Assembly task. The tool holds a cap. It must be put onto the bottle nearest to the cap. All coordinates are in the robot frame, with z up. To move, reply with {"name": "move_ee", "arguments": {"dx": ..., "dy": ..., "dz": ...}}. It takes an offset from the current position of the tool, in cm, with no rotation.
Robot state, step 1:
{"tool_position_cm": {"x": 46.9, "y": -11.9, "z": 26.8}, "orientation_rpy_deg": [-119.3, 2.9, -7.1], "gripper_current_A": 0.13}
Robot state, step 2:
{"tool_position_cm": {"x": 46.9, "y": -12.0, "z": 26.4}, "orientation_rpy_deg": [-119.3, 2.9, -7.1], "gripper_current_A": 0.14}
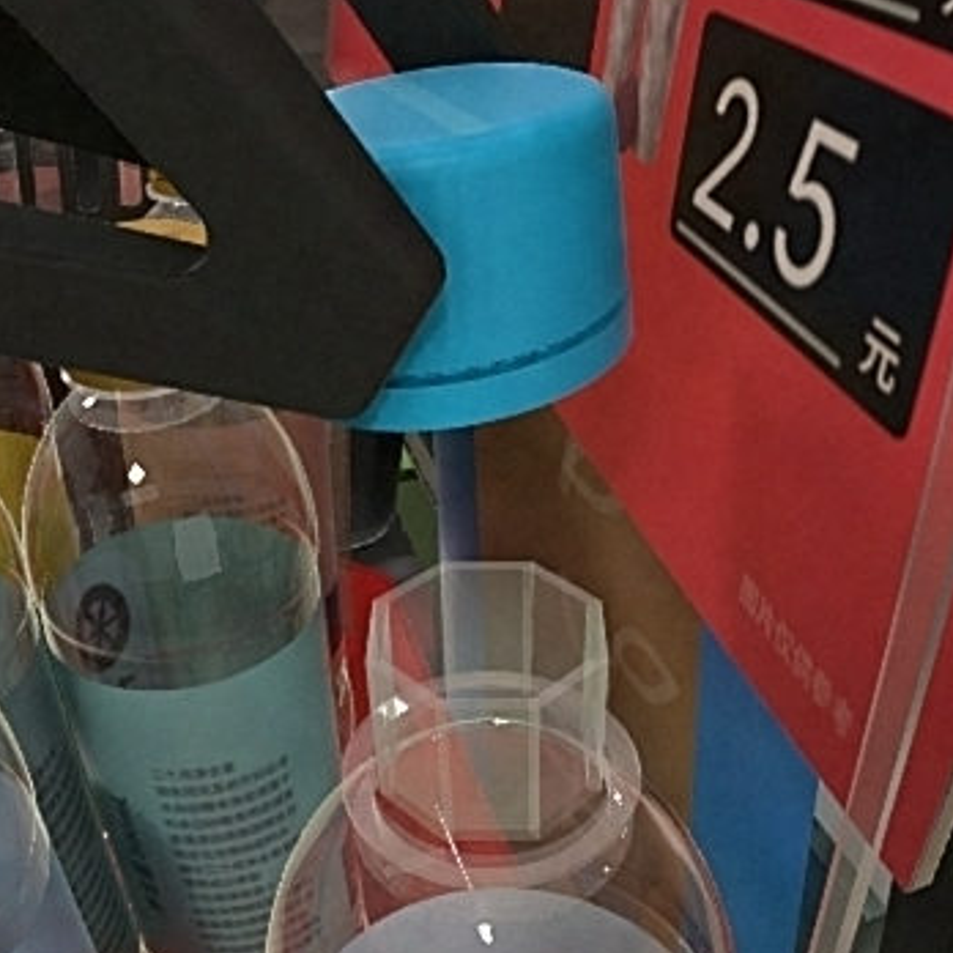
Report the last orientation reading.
[-119.3, 2.9, -7.1]
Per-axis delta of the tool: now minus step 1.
{"x": 0.0, "y": -0.1, "z": -0.4}
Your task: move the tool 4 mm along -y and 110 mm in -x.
{"name": "move_ee", "arguments": {"dx": -11.0, "dy": -0.4, "dz": 0.0}}
